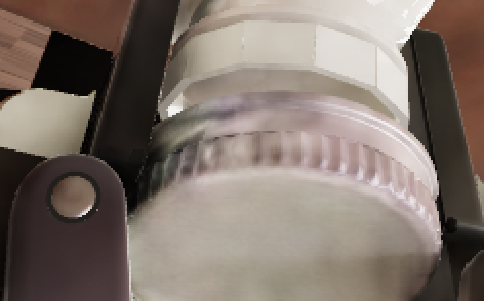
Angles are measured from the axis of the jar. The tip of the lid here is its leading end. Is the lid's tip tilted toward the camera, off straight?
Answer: No.
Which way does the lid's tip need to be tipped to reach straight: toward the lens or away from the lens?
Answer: Toward the lens, by 9.4°.
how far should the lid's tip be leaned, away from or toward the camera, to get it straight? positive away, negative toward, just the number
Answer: -9.4°
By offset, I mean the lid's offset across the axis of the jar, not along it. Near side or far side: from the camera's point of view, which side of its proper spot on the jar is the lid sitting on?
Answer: Near side
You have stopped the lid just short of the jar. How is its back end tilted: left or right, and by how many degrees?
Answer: Right, 3.9°
